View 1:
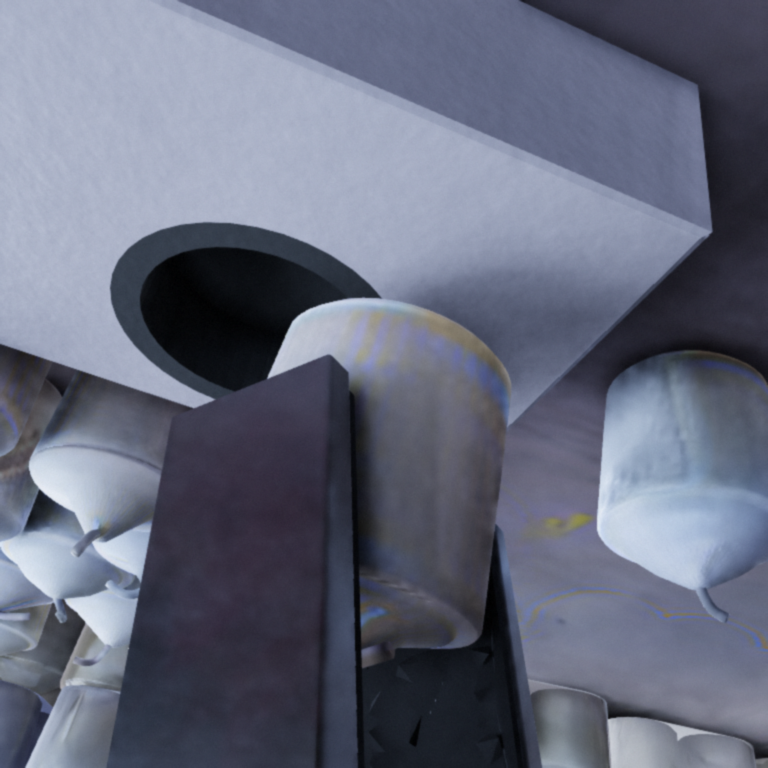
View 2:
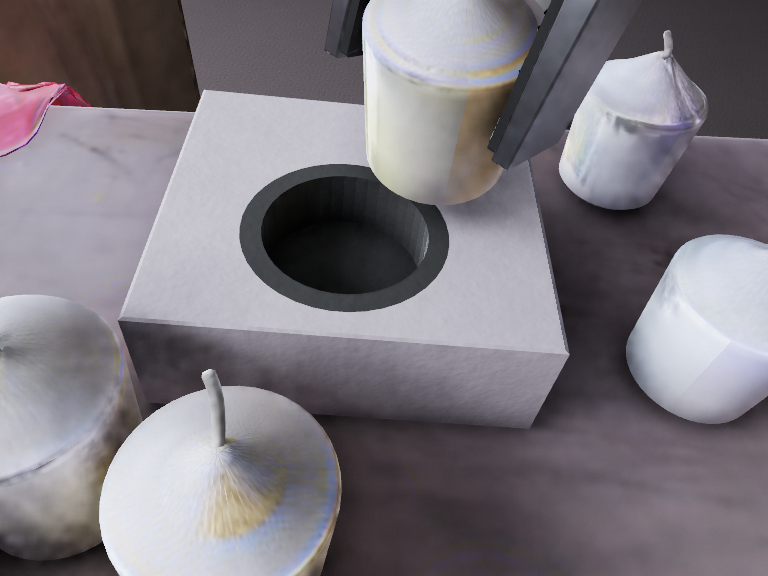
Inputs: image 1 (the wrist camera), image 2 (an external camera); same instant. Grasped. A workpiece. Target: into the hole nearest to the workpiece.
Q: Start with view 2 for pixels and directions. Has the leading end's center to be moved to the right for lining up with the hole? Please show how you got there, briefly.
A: Leading end at (434, 156), hole at (345, 230)
Gap along the axis ≈ 9.5 mm
Pushed straight in, it lands at (429, 186)
Its miss has a component of 76.6 px to the right
Scale that way ≈ 4.02 px/mm
Offset = 76.6 / 4.02 = 19.1 mm
So: no

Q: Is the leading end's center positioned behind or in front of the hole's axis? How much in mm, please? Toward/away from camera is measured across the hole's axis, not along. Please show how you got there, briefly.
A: View 2: leading end at (434, 156), hole at (345, 230)
View 1: leading end at (400, 358), hole at (256, 332)
Let g be the gap along the axis, d the offset away from view 2's camera, and s the offset to the right in view 2
s ≈ 19.1 mm
In view 2 it looks 19.8 mm out along the axis: 0.72 g + 0.69 d - 0.06 s = 19.8
In view 1 it looks -2.9 mm out along the axis: 0.8 g - 0.59 d + 0.07 s = -2.9
Solving: g = 9.7 mm, d = 20.3 mm
So: behind, 20.3 mm

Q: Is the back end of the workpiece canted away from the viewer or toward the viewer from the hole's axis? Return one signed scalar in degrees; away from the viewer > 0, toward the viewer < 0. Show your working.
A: Leading end at (434, 156)
30 mm back along its center line: (450, 55)
If it were straight, that would be at (456, 43)
The difference has a component of 11.3 px toward the viewer
At about 2.4 px/mm, that's 11.3 / 2.4 = 4.7 mm
Its back end leans asin(4.7 / 30) = 9° that way, so its leading end points away from the viewer
So: -9

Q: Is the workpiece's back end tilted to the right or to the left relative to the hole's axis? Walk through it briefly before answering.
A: Leading end at (434, 156)
30 mm back along its center line: (450, 55)
If it were straight, that would be at (456, 43)
The difference has a component of 5.5 px to the left
At about 4.74 px/mm, that's 5.5 / 4.74 = 1.2 mm
Its back end leans asin(1.2 / 30) = 2° that way, so its leading end points to the right
So: left

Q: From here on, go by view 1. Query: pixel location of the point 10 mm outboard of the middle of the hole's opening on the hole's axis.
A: (241, 379)

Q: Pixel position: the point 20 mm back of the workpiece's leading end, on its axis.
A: (364, 479)

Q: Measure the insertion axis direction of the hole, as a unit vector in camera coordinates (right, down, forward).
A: [0.16, -0.80, 0.58]

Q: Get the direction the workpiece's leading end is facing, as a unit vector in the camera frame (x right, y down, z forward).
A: [0.26, -0.85, 0.46]

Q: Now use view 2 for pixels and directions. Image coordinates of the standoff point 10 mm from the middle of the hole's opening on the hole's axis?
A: (348, 198)

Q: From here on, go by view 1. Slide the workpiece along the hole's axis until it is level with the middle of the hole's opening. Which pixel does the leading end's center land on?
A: (409, 310)

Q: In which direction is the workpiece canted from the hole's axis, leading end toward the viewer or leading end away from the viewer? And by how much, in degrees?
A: toward, 8°
